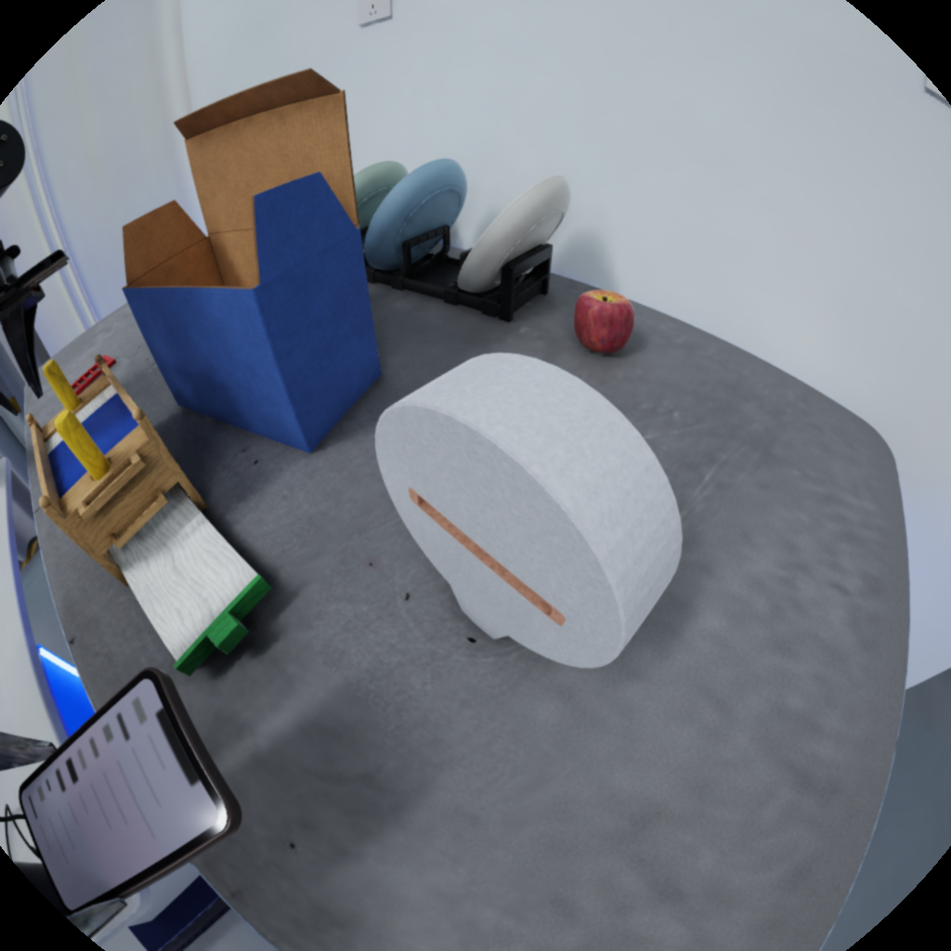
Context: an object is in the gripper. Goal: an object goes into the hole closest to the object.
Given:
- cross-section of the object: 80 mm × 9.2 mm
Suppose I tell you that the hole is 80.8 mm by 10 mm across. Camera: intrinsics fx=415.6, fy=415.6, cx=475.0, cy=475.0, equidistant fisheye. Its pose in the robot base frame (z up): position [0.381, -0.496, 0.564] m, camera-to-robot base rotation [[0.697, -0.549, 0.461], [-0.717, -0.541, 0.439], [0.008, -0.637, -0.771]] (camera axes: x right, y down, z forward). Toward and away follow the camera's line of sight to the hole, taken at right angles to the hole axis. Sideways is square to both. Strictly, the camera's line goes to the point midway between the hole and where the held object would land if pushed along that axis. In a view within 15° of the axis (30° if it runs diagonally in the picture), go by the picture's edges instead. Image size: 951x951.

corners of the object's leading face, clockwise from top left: (158, 667), (170, 671), (245, 809), (233, 811)
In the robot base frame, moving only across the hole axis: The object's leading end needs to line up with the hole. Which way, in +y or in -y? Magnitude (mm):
14.7 mm -y
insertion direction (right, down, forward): [0.70, -0.55, 0.46]
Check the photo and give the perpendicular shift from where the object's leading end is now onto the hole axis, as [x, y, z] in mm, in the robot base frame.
[0.0, -14.7, -4.0]
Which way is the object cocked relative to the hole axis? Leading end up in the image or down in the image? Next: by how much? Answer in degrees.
0.5° up
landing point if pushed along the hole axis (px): (455, 528)
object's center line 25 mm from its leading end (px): (161, 764)
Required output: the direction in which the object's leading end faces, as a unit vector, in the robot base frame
[1.00, -0.03, 0.09]
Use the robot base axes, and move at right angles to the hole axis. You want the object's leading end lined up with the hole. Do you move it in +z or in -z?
-z
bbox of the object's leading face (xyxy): [158, 667, 245, 811]
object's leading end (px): (196, 736)
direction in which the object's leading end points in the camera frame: [0.71, -0.59, 0.38]
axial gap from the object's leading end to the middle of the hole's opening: 144.9 mm
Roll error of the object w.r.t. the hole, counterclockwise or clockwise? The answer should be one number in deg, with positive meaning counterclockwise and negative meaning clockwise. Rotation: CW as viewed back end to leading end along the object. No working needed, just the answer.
-0.1
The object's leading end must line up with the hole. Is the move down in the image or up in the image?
down
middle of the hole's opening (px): (479, 553)
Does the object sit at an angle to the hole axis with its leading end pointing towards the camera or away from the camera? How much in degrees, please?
5.4° towards
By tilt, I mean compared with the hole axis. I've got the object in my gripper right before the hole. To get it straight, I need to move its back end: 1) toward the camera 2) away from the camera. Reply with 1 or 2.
1
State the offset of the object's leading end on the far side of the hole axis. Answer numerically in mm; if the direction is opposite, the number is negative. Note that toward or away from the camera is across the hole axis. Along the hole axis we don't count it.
2.1
